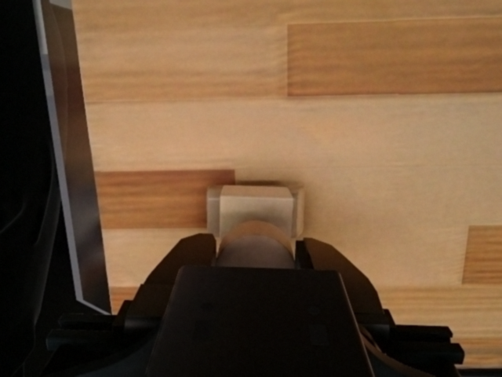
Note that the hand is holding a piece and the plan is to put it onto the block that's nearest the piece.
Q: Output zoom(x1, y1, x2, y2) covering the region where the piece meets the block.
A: zoom(180, 150, 330, 300)
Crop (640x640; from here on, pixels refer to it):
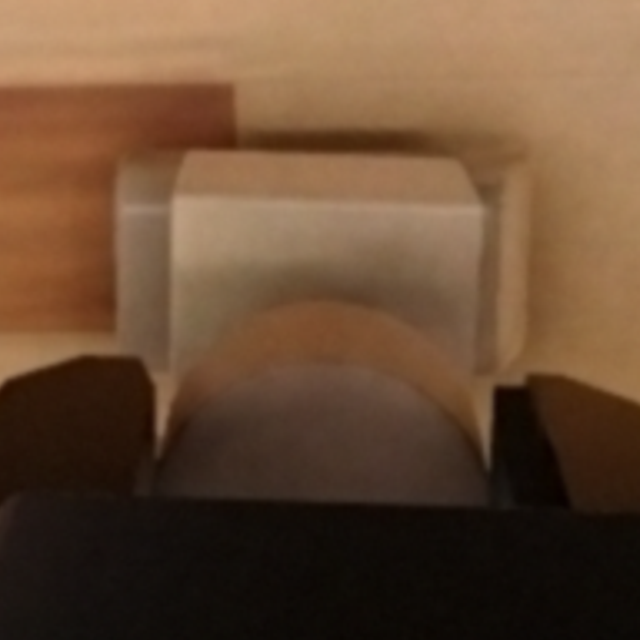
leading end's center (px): [322, 449]
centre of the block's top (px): [322, 348]
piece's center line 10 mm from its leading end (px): [321, 499]
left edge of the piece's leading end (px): [164, 441]
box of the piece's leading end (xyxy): [165, 299, 478, 593]
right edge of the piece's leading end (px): [479, 457]
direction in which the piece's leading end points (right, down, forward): [0.01, -0.24, 0.97]
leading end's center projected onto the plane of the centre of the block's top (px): [326, 370]
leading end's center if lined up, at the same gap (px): [318, 426]
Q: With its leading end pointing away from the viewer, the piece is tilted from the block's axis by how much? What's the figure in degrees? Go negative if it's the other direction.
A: 2.1
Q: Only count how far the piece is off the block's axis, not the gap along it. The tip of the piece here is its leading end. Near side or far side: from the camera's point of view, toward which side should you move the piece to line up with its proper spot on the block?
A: Near side
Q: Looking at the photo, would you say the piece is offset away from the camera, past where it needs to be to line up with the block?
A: Yes
